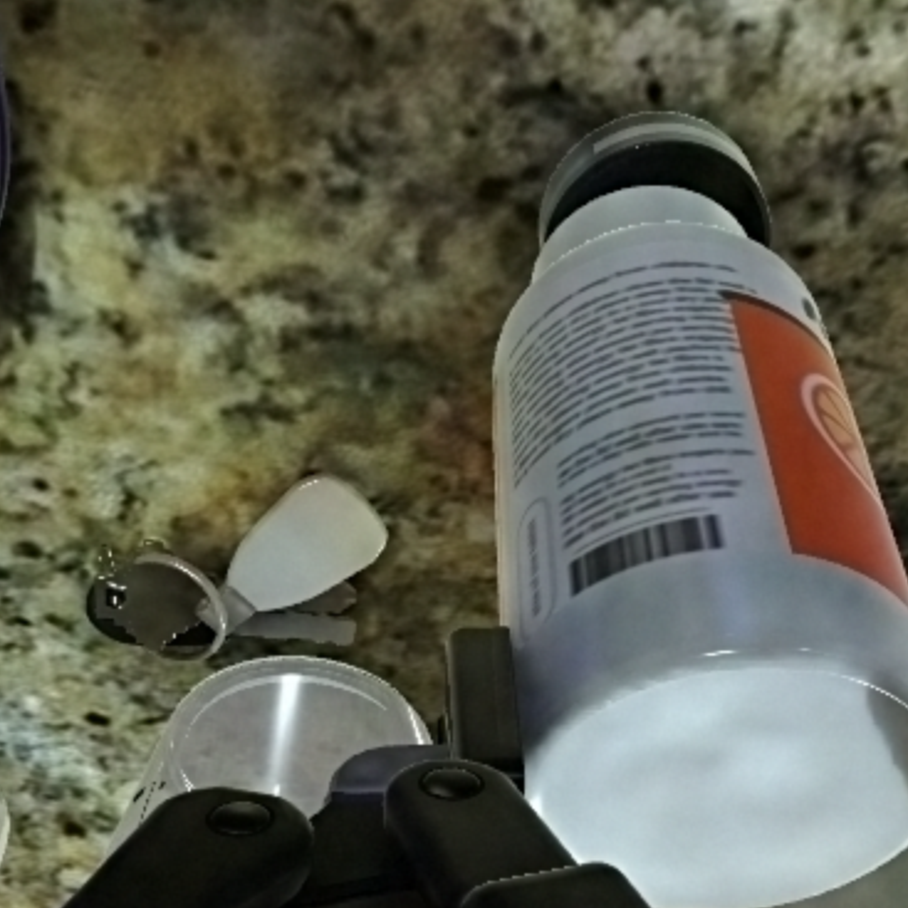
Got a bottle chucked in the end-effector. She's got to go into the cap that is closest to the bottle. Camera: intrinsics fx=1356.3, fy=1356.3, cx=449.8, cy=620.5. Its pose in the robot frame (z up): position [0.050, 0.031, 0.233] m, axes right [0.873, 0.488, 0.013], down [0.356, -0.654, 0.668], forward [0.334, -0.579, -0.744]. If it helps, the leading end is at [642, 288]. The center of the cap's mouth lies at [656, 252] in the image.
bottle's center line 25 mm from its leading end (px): [658, 380]
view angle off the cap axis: 28°
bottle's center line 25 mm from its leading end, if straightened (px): [662, 369]
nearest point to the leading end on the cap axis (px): [669, 298]
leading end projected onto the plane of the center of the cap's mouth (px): [631, 243]
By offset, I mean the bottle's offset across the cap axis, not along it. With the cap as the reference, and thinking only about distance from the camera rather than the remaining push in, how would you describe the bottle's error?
Closer to the camera than the target
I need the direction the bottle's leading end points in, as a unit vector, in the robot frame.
[-0.03, 0.08, -1.00]
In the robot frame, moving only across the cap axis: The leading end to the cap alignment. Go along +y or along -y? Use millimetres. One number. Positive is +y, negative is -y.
0.6
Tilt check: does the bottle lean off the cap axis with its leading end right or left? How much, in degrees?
2° right
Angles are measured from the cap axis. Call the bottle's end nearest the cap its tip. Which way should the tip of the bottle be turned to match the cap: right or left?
Left
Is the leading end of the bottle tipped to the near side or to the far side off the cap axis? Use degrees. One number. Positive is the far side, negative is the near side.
-4
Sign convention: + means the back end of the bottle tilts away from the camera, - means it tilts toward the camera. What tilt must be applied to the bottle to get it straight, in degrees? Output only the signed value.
-4
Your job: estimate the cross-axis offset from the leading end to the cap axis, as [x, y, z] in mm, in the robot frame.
[5.0, 0.6, 0.0]
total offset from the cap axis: 5.0 mm
